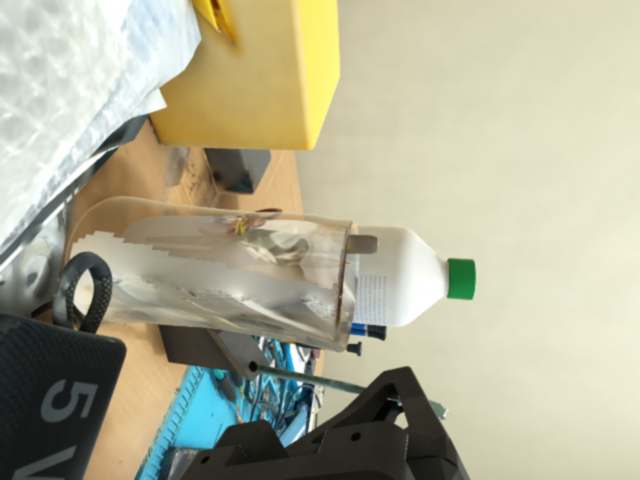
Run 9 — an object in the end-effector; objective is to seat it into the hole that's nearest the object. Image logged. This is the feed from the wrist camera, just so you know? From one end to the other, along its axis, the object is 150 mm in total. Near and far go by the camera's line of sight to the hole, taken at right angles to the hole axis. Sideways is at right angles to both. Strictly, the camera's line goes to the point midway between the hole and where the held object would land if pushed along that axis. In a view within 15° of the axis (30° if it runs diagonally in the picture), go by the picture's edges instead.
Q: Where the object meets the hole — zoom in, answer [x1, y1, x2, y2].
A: [200, 330, 300, 430]
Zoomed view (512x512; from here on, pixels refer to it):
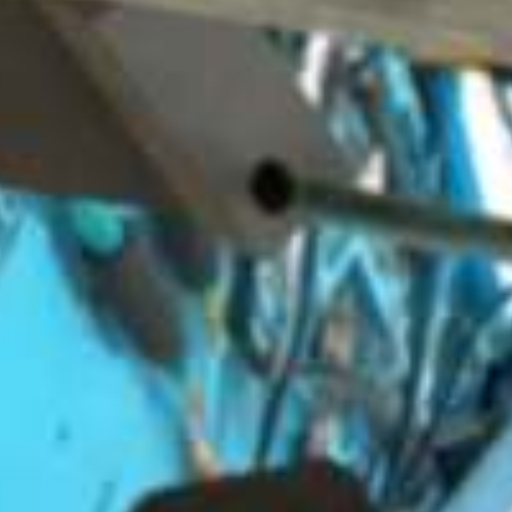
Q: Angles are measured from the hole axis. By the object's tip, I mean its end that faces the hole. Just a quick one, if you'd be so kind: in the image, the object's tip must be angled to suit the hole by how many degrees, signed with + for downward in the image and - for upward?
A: -8.6°
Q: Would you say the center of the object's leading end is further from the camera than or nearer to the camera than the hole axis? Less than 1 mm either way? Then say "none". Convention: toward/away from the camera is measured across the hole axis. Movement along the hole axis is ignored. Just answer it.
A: Further
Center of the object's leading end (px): [305, 198]
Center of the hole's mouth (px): [272, 187]
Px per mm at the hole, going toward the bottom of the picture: 8.0
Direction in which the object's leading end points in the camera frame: [-0.62, 0.13, 0.78]
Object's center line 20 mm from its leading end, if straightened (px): [377, 243]
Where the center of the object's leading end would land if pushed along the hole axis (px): [299, 195]
